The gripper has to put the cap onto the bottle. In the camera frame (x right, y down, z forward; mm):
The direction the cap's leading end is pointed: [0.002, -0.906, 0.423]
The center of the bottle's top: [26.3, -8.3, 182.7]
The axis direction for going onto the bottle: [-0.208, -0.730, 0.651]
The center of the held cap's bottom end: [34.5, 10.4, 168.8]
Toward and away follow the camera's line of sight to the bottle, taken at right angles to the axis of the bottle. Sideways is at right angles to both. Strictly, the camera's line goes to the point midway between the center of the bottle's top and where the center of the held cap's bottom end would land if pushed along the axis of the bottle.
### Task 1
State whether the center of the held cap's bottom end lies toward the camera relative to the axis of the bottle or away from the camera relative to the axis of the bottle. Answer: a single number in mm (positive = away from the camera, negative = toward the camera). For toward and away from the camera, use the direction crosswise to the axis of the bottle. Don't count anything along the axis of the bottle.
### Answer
3.1

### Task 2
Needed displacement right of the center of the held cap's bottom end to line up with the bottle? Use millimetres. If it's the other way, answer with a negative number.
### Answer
-2.2

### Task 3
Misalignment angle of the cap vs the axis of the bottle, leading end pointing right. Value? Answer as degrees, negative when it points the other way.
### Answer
17

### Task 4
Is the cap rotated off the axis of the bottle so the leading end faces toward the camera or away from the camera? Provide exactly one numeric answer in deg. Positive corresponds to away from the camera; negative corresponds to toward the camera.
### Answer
-12
